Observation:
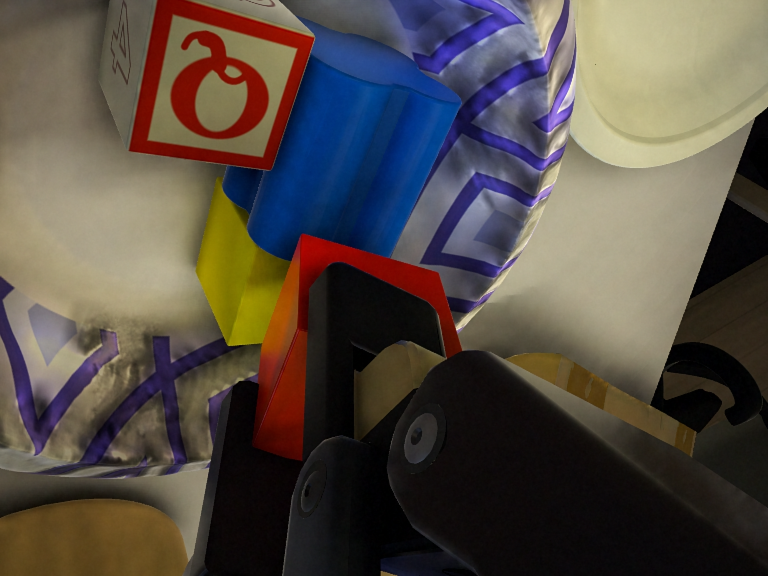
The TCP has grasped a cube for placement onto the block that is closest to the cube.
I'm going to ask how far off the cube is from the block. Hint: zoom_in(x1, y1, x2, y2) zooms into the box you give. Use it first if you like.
zoom_in(160, 100, 560, 500)
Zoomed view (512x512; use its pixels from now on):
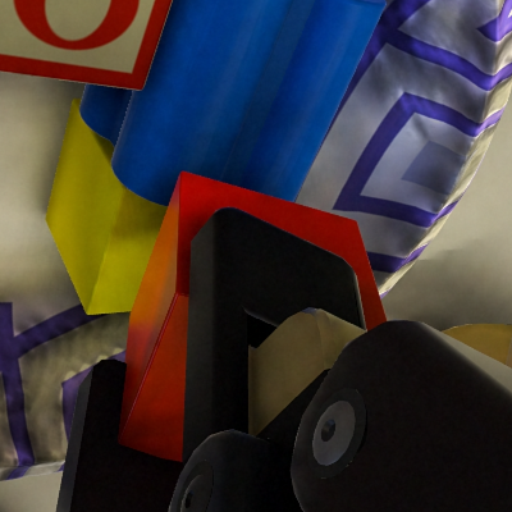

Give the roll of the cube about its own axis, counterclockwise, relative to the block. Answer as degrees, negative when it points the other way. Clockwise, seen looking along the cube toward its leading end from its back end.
-1.5

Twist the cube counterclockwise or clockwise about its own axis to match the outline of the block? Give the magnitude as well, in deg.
counterclockwise, 1.5°

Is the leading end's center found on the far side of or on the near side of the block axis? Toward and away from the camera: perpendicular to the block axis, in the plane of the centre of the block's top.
near side

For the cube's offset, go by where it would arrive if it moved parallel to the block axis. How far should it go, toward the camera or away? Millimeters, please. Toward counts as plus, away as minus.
-8.1 mm

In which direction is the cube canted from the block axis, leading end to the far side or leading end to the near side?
far side
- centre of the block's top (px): (179, 252)
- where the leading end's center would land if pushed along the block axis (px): (198, 204)
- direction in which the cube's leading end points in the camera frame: [-0.09, -0.57, 0.82]
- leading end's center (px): (240, 268)

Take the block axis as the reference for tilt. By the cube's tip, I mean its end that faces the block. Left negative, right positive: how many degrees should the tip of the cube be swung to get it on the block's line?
-17.7°

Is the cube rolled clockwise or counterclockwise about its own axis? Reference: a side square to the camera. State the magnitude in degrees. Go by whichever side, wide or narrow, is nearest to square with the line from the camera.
clockwise, 22.9°

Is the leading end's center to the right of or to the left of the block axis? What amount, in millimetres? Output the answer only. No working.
right, 7.5 mm
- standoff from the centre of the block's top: 17.4 mm
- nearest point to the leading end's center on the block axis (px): (218, 318)
